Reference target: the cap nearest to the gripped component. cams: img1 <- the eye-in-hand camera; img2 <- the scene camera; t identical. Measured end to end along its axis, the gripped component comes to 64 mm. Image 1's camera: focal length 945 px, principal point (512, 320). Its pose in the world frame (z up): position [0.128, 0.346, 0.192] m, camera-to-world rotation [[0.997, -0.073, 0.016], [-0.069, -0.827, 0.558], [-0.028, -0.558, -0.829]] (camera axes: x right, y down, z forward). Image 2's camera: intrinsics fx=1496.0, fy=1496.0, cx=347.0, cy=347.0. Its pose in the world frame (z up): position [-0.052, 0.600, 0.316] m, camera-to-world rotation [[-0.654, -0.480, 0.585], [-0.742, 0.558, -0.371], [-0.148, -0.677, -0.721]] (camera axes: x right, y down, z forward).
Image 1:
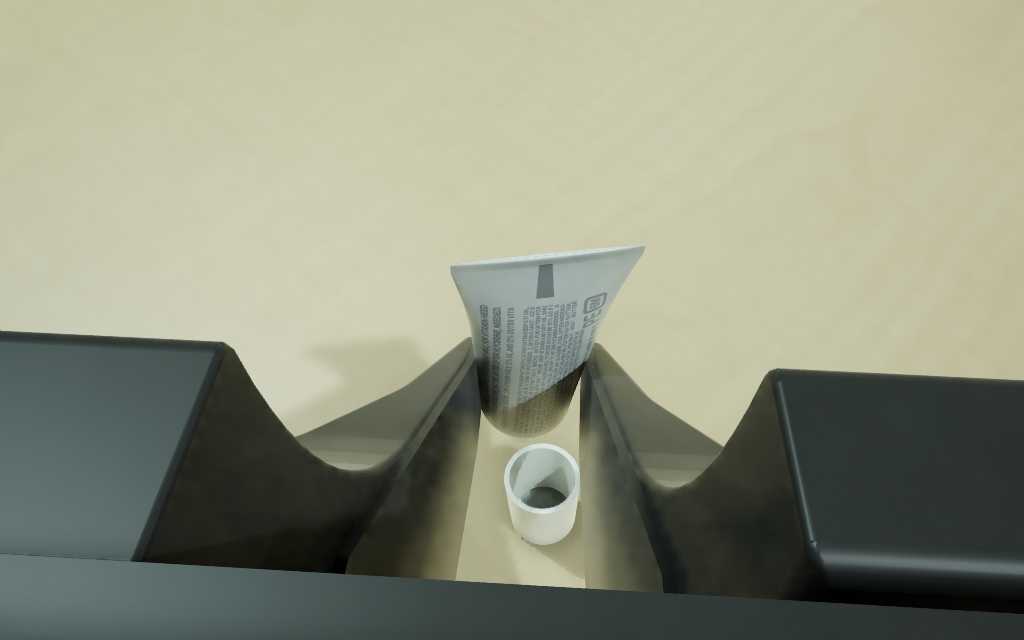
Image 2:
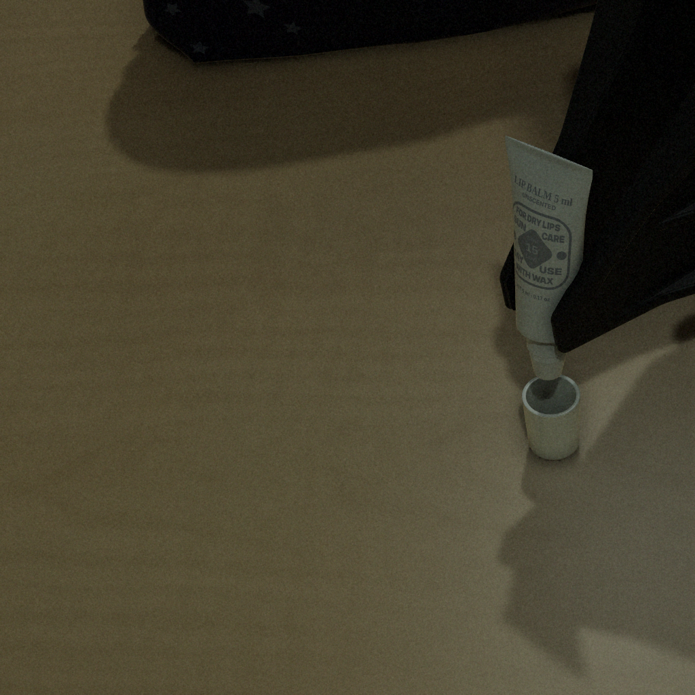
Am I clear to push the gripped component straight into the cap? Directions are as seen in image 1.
Not yet. Swing the gripped component's back end 4 degrees left and 8 degrees farther from the camera, pivoting on its lower end. Move the gripped component 4 mm right and 4 mm closer to the camera. Then push it straight in.

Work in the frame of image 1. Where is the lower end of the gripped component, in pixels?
(520, 426)

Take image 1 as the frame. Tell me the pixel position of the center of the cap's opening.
(542, 477)

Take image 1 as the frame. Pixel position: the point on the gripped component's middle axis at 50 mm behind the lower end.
(539, 305)

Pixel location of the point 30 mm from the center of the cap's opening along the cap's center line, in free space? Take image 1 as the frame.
(541, 403)

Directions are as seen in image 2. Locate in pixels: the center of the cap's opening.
(550, 395)

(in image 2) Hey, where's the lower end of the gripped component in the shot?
(547, 373)

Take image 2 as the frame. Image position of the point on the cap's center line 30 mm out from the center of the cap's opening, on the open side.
(544, 314)

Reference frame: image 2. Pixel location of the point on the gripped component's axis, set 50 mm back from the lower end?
(548, 205)

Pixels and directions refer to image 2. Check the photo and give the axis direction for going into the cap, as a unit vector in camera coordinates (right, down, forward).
[0.15, 0.68, 0.72]

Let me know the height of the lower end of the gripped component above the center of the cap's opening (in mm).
15 mm

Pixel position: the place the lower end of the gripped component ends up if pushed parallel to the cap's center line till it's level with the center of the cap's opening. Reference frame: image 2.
(550, 411)

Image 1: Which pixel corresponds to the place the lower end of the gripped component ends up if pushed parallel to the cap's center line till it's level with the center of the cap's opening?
(521, 460)
